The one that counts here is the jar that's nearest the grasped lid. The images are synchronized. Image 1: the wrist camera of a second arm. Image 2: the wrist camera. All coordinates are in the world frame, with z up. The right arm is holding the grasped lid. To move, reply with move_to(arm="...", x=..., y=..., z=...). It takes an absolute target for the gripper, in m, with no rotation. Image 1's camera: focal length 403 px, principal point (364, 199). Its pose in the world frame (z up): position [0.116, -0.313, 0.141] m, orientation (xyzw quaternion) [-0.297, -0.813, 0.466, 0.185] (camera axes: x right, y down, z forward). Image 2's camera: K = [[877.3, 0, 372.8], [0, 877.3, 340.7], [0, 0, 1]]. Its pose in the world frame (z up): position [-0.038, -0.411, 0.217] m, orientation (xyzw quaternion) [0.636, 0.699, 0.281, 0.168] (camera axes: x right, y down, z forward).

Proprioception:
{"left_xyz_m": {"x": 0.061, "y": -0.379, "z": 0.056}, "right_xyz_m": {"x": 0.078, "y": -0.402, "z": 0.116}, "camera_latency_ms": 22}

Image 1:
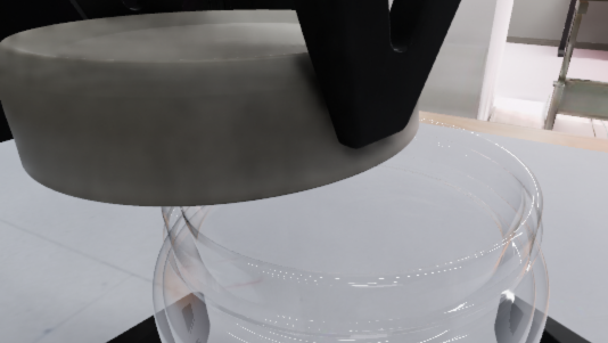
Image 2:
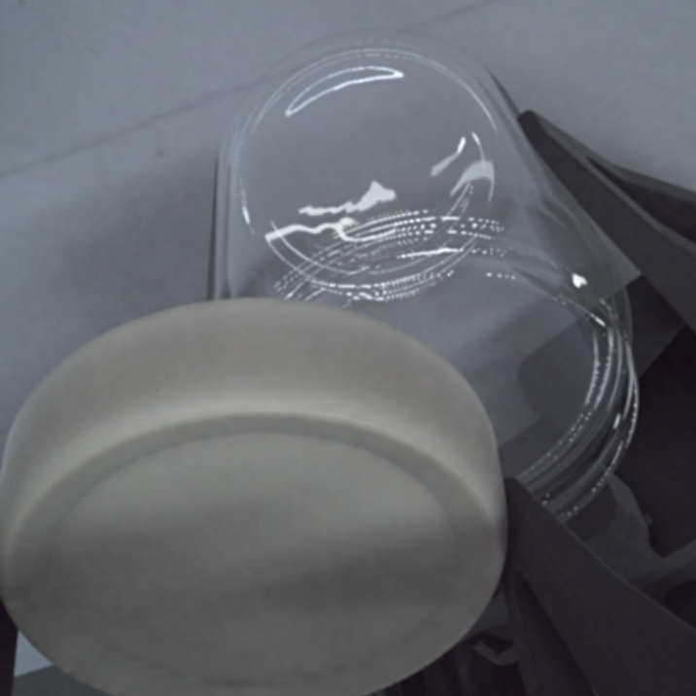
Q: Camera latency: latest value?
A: 22 ms
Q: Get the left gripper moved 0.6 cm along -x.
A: move_to(arm="left", x=0.055, y=-0.379, z=0.056)
